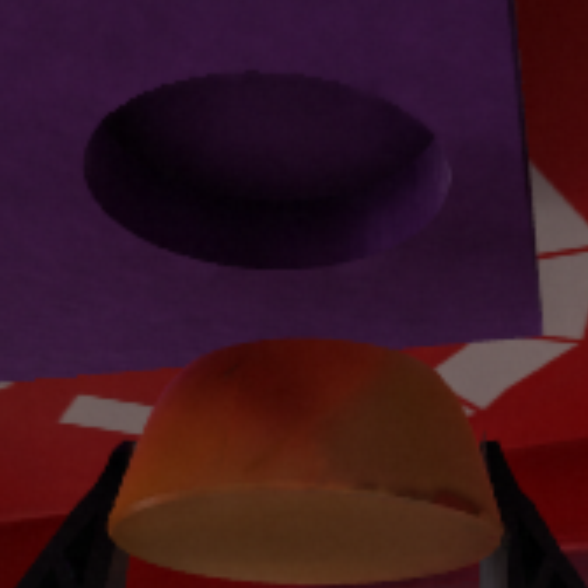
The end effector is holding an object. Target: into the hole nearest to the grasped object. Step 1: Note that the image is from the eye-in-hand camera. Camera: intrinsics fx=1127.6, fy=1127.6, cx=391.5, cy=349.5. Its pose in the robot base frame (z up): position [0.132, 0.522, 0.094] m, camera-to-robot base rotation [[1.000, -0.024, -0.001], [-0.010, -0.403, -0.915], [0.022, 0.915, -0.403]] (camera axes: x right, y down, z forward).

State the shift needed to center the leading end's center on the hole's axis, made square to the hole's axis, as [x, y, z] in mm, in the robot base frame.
[-4.0, 9.3, 0.0]

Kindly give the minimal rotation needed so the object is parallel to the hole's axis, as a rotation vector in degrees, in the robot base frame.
[0, 1, 0]

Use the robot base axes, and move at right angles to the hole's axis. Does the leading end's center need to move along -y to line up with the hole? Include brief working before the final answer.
Move right ≈ -5.0 mm, along [1.00, -0.10, 0.00]
Move farther from the camera ≈ -8.9 mm, along [-0.10, -1.00, 0.00]
y: -5.0 × -0.1 + -8.9 × -1.0 = 9.4 mm
Answer: No

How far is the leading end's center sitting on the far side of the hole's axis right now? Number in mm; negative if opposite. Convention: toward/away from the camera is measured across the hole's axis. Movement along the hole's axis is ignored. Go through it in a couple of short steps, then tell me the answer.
Leading end at x=312, y=392, hole at x=269, y=185
Gap along the axis ≈ 20.4 mm
Pushed straight in, it lands at x=313, y=227
Its miss has a component of 41.3 px farther from the camera
Scale that way ≈ 4.66 px/mm
Offset = 41.3 / 4.66 = 8.9 mm
Answer: 8.9

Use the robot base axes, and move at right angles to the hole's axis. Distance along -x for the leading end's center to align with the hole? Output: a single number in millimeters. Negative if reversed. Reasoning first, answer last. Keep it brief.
Move right ≈ -5.0 mm, along [1.00, -0.10, 0.00]
Move farther from the camera ≈ -8.9 mm, along [-0.10, -1.00, 0.00]
x: -5.0 × 1.0 + -8.9 × -0.1 = -4.1 mm
Answer: 4.1

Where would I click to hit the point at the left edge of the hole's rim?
x=85, y=179

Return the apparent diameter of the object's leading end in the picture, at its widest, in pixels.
291 px

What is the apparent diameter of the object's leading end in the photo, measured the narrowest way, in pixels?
106 px

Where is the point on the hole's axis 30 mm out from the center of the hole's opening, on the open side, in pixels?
x=262, y=450

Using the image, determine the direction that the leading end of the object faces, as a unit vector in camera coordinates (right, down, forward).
[0.00, -0.92, 0.40]

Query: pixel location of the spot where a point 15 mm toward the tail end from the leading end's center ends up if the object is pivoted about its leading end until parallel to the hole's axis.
x=311, y=528
